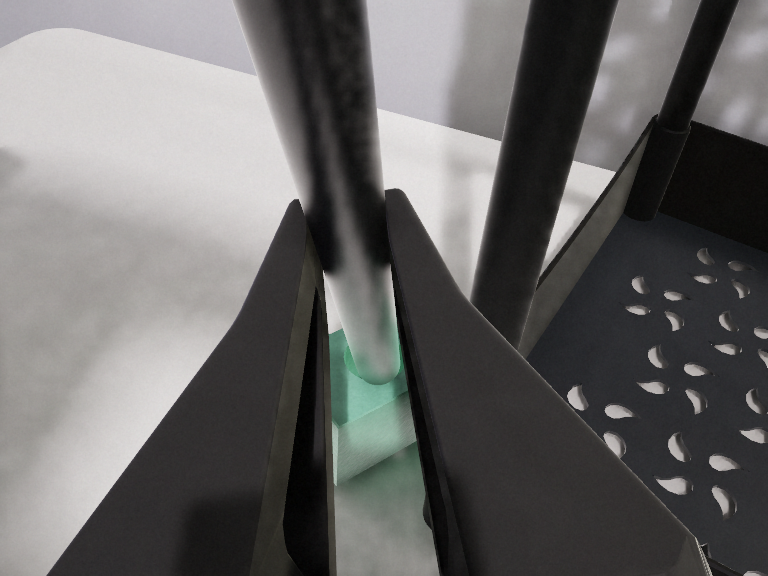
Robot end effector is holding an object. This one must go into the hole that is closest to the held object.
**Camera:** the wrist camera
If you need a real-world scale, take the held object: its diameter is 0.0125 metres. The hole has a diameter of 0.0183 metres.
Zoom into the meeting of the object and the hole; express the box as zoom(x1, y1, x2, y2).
zoom(270, 240, 510, 480)
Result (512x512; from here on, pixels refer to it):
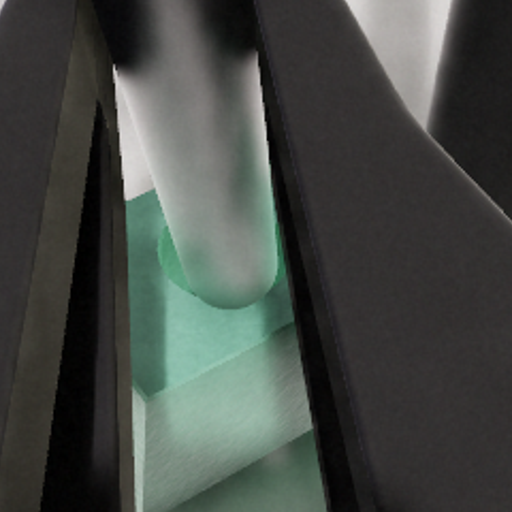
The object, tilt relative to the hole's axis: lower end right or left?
right
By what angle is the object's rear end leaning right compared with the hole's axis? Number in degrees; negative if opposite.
-4.3
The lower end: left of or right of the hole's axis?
right
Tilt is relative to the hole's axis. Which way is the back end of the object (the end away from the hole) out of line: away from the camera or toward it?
Toward it
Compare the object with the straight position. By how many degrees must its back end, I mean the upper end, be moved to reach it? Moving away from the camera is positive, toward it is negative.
+27.1°
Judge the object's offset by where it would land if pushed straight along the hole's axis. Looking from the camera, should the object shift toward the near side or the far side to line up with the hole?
Far side
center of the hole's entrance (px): [223, 250]
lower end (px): [231, 264]
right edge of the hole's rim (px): [290, 255]
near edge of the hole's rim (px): [219, 301]
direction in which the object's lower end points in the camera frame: [0.04, 0.35, 0.94]
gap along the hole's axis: 3.6 mm
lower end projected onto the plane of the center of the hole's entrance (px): [229, 282]
